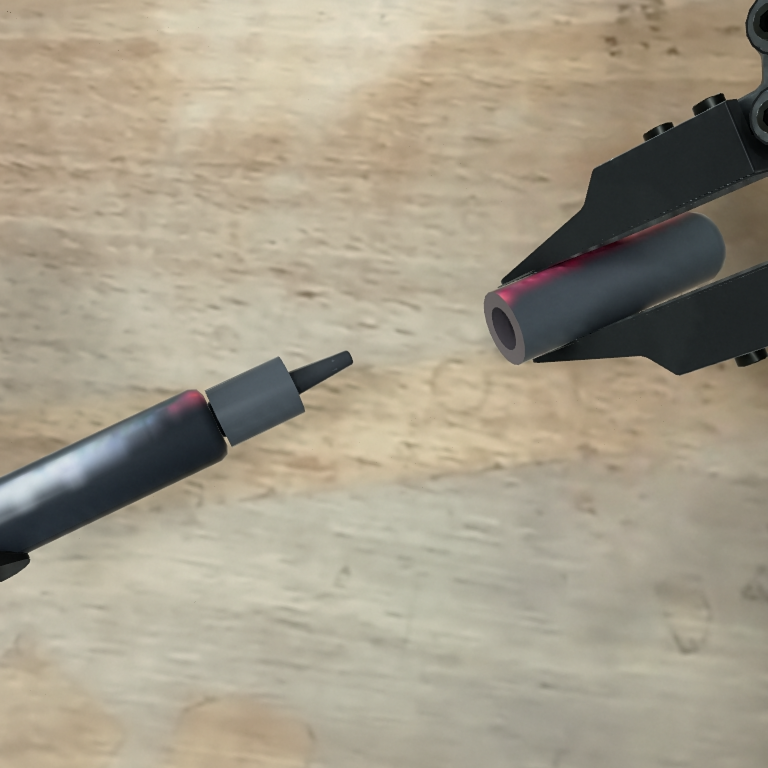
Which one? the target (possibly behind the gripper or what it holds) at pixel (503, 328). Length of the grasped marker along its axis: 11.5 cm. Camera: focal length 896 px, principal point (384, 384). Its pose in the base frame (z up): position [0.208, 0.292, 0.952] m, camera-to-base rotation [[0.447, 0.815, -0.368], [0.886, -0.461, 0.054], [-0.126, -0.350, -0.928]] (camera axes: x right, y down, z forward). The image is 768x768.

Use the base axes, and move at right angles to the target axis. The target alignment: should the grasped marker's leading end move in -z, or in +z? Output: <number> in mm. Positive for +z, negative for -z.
0.0

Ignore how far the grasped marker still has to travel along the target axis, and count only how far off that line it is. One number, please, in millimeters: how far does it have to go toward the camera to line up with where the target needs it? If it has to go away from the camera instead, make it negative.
+2.8 mm

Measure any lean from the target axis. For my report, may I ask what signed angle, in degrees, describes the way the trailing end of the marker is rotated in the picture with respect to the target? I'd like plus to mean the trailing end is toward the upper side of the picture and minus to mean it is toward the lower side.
-3°

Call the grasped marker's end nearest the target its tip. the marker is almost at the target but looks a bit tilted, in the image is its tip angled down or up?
its tip is angled up.

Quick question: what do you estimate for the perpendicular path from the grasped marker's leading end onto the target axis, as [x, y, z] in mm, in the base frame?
[7.1, 0.0, 0.0]

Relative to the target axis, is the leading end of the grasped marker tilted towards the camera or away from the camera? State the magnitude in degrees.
Towards, 4°

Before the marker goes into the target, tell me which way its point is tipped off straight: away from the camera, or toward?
Toward

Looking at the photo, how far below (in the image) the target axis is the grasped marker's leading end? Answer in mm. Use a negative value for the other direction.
-6.5

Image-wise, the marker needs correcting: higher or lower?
Lower

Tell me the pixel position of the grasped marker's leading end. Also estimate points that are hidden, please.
(350, 356)

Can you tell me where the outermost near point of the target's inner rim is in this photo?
(512, 325)

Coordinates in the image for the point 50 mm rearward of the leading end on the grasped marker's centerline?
(103, 473)

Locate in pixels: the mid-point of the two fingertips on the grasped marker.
(21, 522)

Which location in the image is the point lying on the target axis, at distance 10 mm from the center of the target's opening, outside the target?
(458, 347)

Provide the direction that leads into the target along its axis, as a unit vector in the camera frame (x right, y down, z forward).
[0.89, -0.38, 0.24]

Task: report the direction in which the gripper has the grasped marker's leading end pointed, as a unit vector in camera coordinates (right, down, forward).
[0.89, -0.43, 0.17]

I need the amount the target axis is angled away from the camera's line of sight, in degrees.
68°

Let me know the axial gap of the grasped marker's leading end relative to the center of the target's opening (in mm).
29.7 mm

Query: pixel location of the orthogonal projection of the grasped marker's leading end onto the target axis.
(367, 386)

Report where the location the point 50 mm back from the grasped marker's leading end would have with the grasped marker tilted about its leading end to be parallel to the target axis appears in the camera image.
(95, 462)

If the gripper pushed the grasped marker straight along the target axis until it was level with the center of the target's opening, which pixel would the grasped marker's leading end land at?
(486, 300)
